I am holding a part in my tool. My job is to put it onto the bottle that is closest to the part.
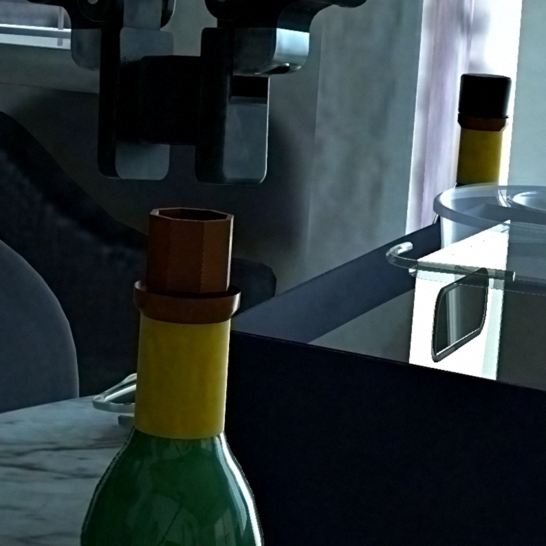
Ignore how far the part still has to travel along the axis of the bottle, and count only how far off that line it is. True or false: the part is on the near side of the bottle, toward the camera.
True
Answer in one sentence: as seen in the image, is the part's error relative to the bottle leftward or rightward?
Its error is leftward.
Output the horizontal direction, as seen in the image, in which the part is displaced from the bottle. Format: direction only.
left
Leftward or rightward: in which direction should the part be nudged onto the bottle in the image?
Rightward
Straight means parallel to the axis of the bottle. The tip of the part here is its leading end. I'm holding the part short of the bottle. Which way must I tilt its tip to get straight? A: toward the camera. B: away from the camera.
B
